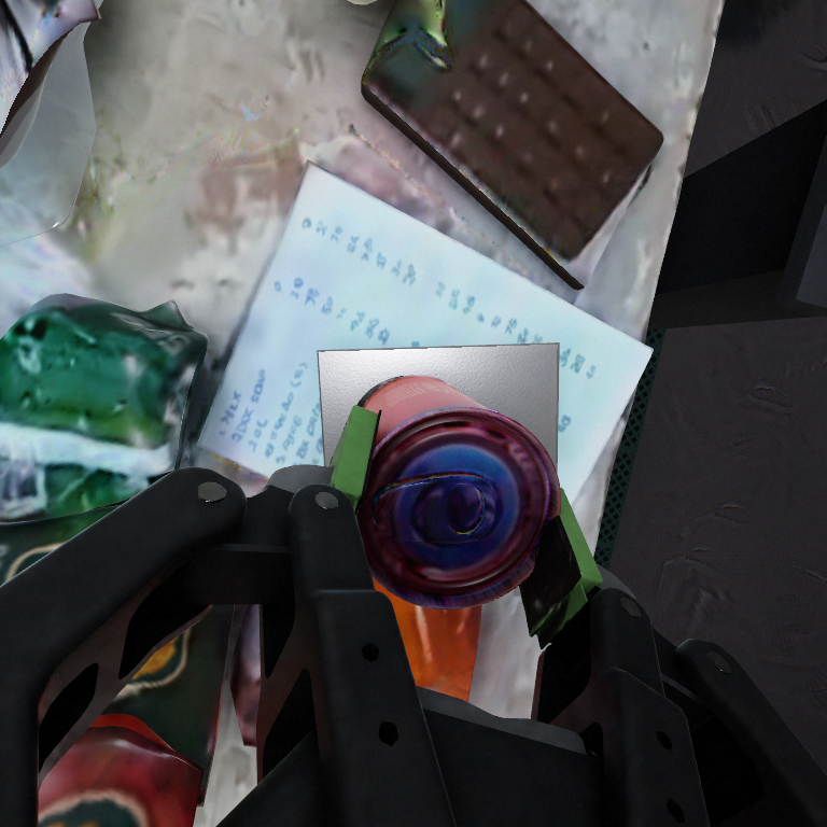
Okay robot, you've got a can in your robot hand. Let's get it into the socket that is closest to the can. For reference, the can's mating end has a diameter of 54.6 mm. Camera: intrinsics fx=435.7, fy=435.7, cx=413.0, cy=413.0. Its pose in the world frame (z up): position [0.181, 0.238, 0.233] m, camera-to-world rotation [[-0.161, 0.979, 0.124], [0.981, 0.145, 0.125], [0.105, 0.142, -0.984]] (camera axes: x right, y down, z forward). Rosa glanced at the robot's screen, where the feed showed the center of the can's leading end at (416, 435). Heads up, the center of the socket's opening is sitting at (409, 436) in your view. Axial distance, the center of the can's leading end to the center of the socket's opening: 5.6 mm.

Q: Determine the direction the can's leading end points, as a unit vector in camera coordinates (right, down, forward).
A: [-0.12, -0.17, 0.98]
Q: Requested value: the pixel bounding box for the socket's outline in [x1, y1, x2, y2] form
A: [347, 375, 469, 494]
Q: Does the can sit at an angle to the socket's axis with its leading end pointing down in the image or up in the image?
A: Up
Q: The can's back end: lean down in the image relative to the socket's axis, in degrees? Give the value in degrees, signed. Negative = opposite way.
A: +2
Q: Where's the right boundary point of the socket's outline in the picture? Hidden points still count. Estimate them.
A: (469, 435)
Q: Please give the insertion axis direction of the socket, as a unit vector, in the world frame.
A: [0.00, 0.00, -1.00]
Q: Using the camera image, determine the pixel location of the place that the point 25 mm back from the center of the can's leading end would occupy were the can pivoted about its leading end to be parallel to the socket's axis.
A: (424, 447)
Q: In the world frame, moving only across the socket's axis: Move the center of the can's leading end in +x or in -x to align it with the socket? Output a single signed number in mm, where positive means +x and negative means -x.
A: +1.8
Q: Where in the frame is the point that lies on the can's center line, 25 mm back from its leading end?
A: (424, 449)
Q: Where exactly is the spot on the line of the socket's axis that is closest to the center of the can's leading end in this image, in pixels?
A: (410, 438)
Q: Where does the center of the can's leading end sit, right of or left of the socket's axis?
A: Right
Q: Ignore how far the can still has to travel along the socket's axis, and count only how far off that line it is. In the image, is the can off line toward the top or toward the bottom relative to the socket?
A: Toward the top
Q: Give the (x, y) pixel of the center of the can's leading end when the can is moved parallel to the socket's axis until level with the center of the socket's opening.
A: (415, 433)
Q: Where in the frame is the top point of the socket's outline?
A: (409, 374)
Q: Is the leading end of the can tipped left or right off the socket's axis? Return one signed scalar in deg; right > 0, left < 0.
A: -1
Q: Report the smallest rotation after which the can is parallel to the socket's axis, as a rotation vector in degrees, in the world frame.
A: [1, -2, 0]
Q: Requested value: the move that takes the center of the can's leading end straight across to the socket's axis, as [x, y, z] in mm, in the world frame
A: [1.8, -2.5, 0.0]
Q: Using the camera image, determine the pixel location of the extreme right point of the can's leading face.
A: (476, 434)
